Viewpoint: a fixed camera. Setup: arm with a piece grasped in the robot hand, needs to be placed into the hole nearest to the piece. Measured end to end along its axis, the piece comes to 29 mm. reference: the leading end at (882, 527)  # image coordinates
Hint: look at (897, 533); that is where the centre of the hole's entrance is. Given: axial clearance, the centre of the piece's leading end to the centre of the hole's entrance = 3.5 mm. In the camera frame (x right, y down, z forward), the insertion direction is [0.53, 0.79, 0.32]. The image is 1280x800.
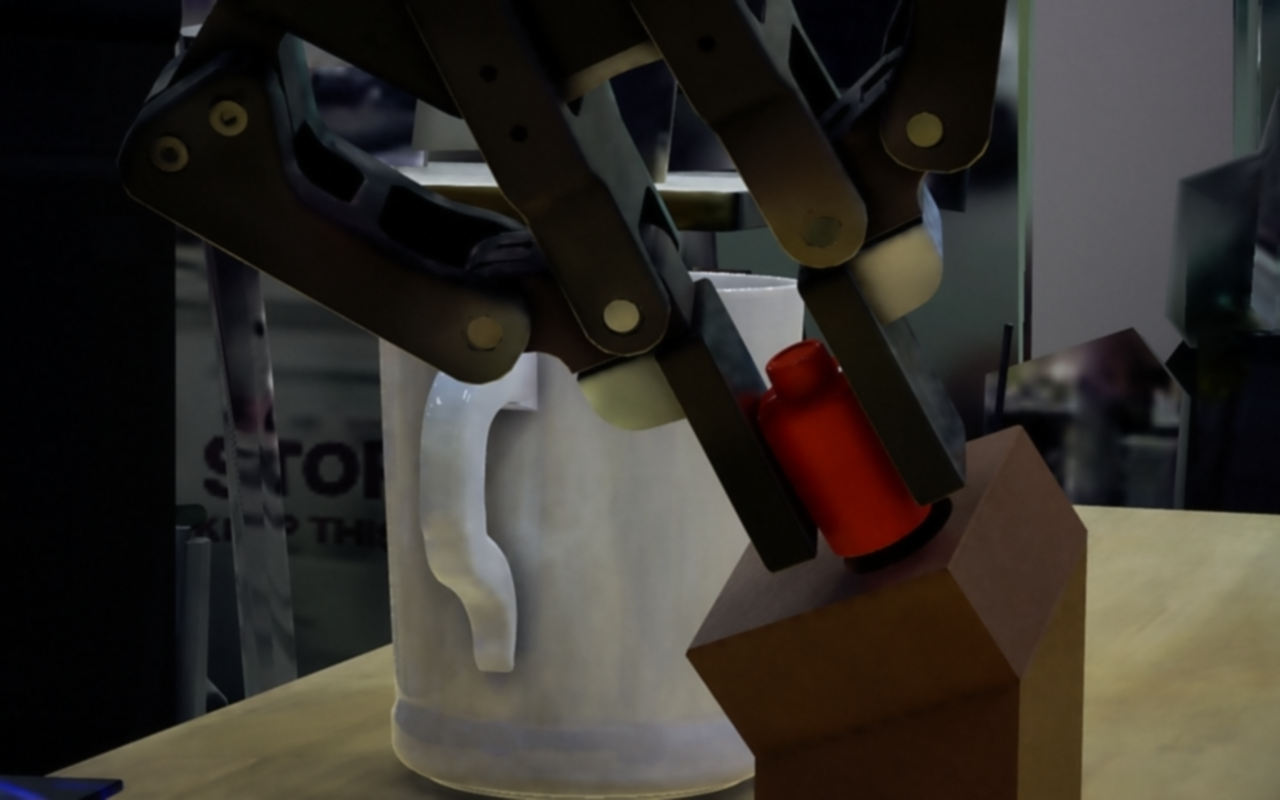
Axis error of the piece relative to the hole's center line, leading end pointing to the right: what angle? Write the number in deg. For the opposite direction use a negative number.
-5

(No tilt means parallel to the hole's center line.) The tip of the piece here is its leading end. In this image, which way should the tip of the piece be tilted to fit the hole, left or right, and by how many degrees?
Right, 5 degrees

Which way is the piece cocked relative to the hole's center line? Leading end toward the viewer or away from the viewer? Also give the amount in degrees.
Toward, 2 degrees

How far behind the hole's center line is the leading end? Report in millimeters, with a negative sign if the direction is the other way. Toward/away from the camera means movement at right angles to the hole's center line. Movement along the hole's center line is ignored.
-3.4

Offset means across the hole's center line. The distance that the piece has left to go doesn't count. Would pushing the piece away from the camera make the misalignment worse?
No

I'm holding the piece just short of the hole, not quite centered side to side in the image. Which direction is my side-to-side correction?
Rightward.

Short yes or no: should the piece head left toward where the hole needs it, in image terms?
No

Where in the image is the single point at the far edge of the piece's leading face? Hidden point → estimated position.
(871, 511)

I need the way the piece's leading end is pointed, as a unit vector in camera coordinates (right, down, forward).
[0.45, 0.85, 0.29]

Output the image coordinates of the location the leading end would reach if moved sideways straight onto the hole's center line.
(885, 514)

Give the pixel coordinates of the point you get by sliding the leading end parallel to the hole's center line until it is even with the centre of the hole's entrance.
(894, 546)
